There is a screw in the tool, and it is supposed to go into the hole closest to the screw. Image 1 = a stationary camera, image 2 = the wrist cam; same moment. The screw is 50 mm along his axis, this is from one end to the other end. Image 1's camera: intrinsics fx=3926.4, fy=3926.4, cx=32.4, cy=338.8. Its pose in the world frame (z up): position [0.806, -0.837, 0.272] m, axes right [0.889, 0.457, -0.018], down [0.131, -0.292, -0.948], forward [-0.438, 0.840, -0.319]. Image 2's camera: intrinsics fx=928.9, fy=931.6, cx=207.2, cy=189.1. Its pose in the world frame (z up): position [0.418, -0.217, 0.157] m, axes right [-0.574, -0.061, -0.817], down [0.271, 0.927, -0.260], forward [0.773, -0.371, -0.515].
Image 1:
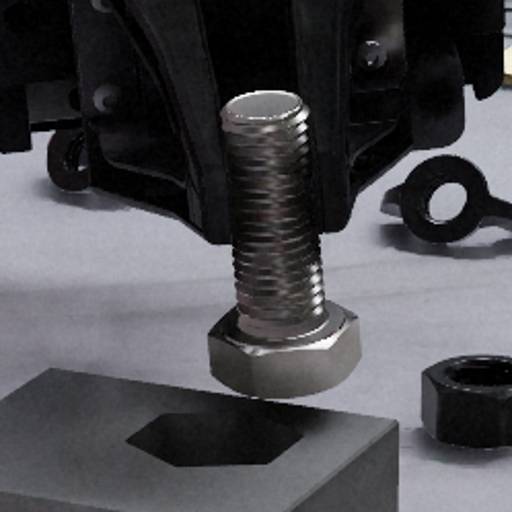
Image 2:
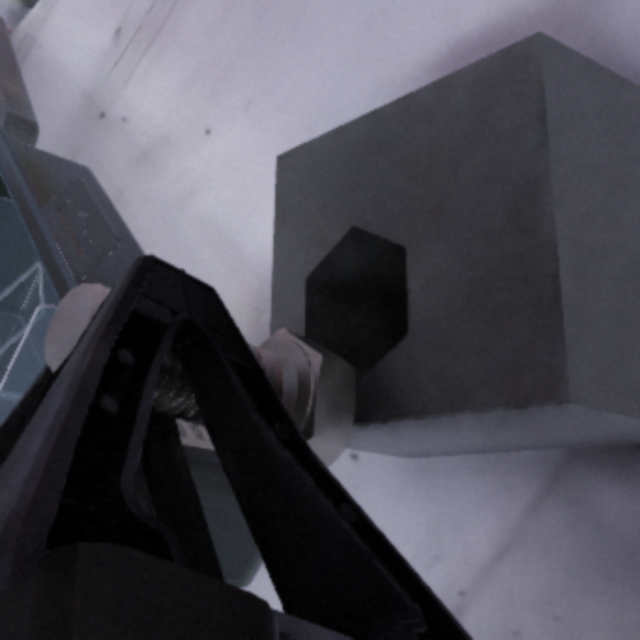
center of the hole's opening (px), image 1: (214, 438)
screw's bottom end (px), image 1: (287, 372)
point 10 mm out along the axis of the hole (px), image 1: (214, 383)
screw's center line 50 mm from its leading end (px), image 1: (263, 105)
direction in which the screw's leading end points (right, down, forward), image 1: [0.11, 0.91, 0.41]
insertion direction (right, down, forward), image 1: [0.02, 0.95, 0.32]
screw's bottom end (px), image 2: (309, 414)
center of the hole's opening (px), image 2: (353, 303)
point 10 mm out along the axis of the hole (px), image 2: (312, 292)
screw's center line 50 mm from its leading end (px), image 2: (68, 327)
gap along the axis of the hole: 6.1 mm
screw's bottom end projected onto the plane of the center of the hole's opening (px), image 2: (335, 419)
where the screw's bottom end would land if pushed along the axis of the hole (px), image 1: (286, 405)
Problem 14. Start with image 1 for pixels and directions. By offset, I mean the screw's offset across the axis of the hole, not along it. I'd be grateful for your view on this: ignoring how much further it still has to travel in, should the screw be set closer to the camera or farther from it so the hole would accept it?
closer
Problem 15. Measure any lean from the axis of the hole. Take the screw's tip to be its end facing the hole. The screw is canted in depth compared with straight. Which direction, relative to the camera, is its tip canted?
Away from the camera
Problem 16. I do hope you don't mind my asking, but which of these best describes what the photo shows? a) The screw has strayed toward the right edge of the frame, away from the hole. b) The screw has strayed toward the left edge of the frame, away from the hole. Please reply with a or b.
a
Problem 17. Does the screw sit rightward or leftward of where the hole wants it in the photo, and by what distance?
Rightward, 12.5 mm
